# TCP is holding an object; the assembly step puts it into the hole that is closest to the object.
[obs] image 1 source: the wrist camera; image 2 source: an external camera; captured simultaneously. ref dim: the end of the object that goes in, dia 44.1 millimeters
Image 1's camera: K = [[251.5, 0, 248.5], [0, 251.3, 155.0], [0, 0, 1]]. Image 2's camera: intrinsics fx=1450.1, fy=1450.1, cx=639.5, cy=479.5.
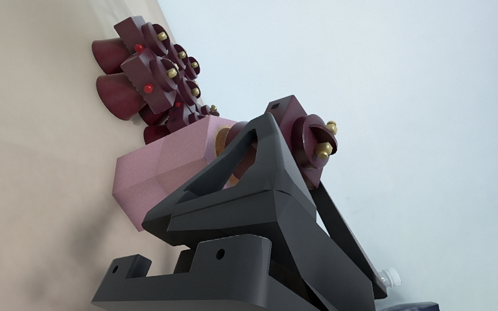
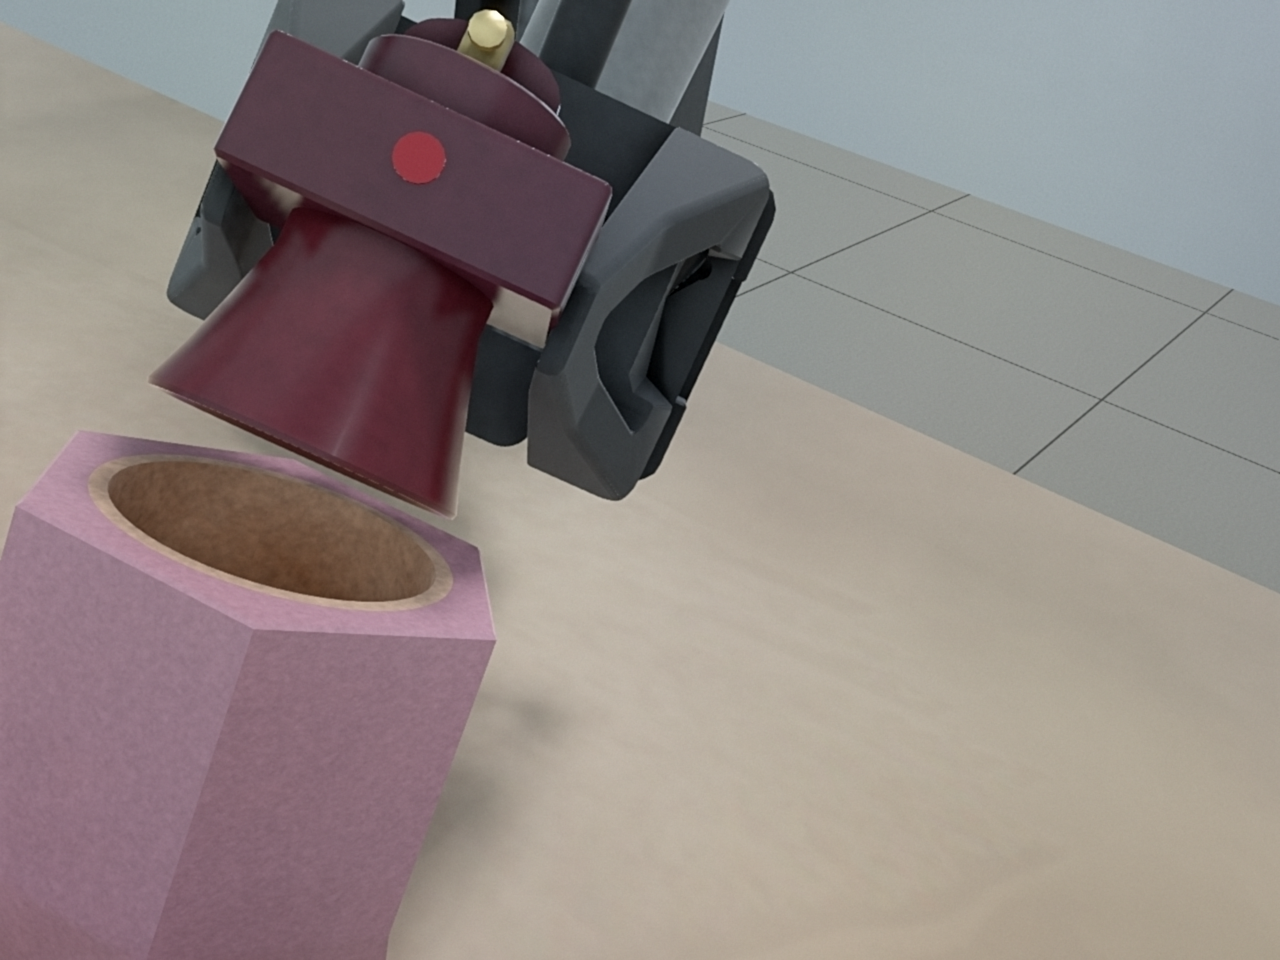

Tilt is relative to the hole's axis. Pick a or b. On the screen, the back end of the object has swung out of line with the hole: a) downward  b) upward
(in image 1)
a
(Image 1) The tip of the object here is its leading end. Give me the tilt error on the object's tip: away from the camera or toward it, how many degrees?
Away from the camera, 17°
